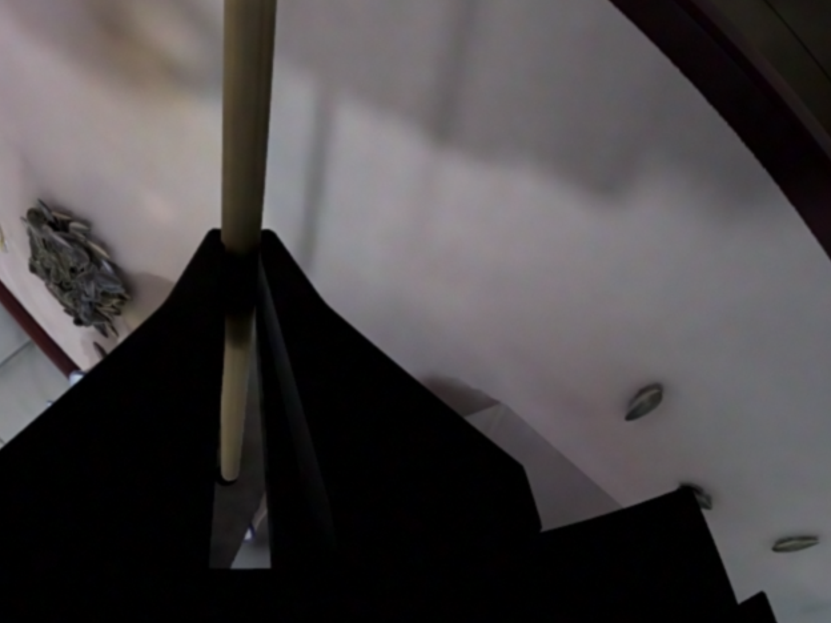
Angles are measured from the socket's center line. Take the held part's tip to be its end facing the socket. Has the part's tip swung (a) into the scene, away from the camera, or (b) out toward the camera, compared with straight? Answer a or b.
b
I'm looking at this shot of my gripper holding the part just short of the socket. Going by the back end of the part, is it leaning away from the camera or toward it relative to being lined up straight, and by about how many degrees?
Away from the camera, 4°
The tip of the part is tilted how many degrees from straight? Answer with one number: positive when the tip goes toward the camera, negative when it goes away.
+4°
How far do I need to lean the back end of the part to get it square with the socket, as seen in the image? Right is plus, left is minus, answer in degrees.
5°
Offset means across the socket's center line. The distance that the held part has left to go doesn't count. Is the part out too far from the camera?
No
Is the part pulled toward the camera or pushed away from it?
pulled
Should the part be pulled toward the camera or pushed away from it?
pushed
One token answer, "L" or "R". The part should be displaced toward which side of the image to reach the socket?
L
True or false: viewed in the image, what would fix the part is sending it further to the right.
False
